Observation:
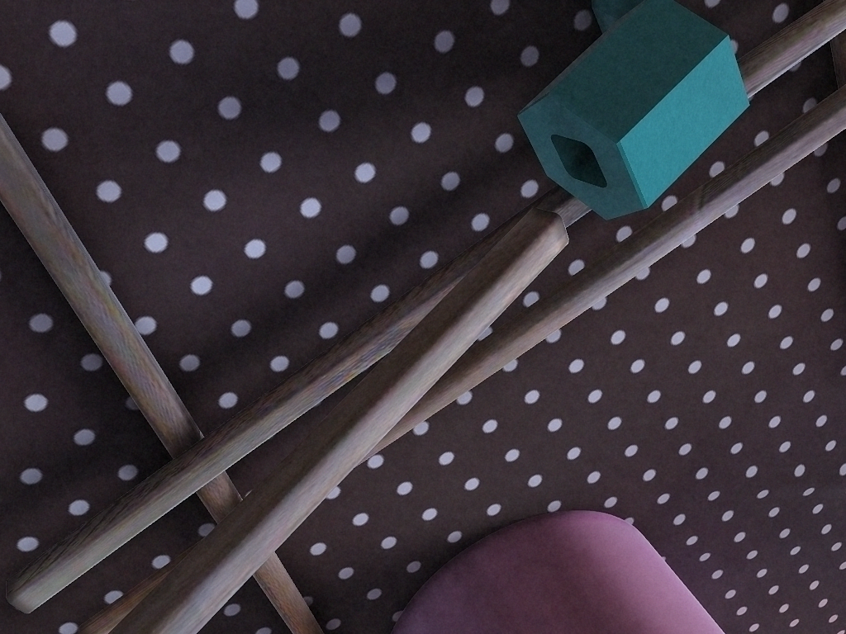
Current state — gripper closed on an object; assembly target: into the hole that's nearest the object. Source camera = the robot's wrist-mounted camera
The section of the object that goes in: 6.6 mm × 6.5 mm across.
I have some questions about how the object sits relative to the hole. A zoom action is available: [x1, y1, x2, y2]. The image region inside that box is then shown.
[390, 100, 680, 390]
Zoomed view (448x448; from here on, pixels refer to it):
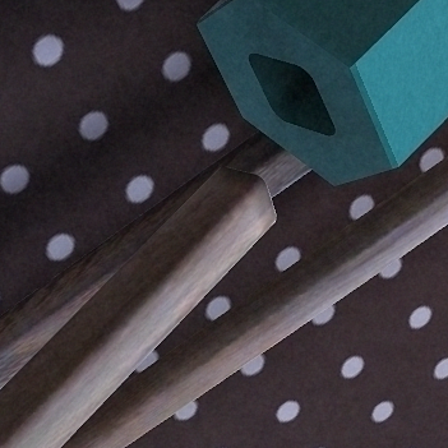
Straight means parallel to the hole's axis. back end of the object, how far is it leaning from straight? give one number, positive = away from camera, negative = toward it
-11°
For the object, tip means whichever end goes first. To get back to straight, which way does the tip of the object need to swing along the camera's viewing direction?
Toward the camera
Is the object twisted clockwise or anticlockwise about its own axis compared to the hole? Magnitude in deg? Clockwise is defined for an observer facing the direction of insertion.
Clockwise, 3°
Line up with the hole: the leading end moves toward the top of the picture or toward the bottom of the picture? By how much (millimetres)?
Up, 4.2 mm
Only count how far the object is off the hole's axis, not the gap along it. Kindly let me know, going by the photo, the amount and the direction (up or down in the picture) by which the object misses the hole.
Down, 4.2 mm
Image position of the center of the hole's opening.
(291, 94)
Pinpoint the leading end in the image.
(249, 192)
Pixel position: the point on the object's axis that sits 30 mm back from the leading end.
(61, 383)
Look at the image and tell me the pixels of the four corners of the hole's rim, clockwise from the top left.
(243, 49), (308, 68), (340, 140), (276, 118)
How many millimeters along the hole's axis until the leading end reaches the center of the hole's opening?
11.1 mm
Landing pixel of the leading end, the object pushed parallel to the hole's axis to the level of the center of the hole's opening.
(321, 122)
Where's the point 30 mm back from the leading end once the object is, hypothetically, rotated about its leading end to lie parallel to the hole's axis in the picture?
(46, 392)
